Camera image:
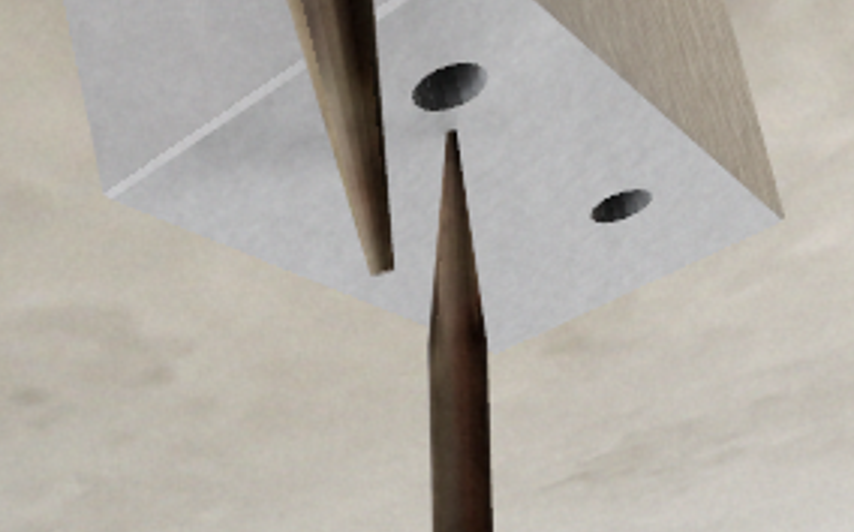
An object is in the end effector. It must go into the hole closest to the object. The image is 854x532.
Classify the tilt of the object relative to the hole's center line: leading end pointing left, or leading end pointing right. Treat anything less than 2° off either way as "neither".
right
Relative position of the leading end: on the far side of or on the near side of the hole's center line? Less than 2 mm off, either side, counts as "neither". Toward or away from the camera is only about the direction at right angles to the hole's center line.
far side
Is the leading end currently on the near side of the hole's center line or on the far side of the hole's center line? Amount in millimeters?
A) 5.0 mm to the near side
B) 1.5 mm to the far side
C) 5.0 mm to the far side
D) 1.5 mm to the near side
C
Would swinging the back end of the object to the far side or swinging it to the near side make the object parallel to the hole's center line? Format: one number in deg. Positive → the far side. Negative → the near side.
-1
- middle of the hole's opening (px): (450, 87)
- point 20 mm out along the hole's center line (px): (515, 357)
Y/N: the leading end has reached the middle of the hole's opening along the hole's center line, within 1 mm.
yes
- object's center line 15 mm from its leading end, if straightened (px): (498, 324)
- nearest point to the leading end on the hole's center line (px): (451, 93)
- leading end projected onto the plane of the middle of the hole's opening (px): (450, 127)
